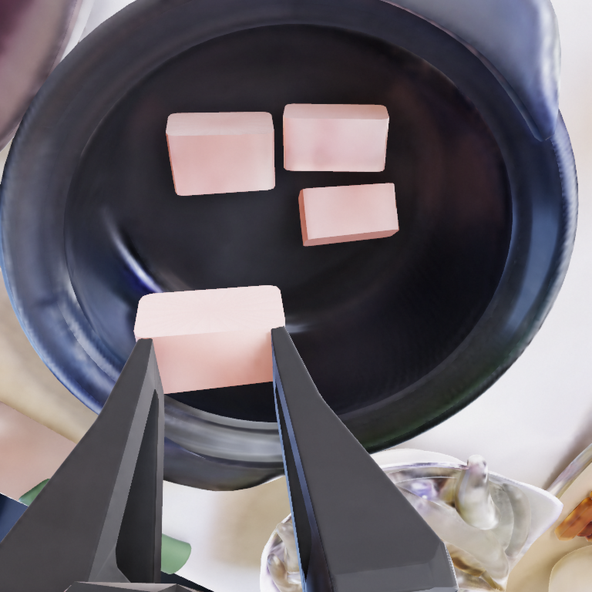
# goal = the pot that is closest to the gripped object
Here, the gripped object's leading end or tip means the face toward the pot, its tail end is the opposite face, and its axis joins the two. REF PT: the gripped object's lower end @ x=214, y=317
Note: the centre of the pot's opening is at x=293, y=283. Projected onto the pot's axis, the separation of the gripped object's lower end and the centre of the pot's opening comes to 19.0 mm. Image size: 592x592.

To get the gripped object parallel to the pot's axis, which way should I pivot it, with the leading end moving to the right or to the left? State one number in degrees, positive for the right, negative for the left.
1
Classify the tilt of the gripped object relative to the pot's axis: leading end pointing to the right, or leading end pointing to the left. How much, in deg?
Left, 1°
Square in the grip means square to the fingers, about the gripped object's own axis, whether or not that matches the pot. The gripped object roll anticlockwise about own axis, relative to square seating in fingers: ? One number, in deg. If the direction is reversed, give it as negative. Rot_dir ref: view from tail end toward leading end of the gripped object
1
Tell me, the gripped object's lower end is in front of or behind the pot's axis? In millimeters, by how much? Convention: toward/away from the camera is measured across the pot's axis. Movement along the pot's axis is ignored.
In front, 3.5 mm
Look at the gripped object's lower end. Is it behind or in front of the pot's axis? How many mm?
In front, 3.5 mm
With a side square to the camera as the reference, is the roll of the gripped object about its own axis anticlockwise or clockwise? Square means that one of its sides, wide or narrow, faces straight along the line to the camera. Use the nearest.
Anticlockwise
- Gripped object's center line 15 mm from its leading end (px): x=214, y=351
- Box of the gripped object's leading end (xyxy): [142, 283, 279, 349]
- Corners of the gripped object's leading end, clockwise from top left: x=142, y=294, x=276, y=283, x=279, y=337, x=154, y=349
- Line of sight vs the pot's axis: 35°
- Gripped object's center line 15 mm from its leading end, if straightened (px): x=213, y=351
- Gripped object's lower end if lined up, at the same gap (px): x=300, y=319
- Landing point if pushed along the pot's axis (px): x=215, y=281
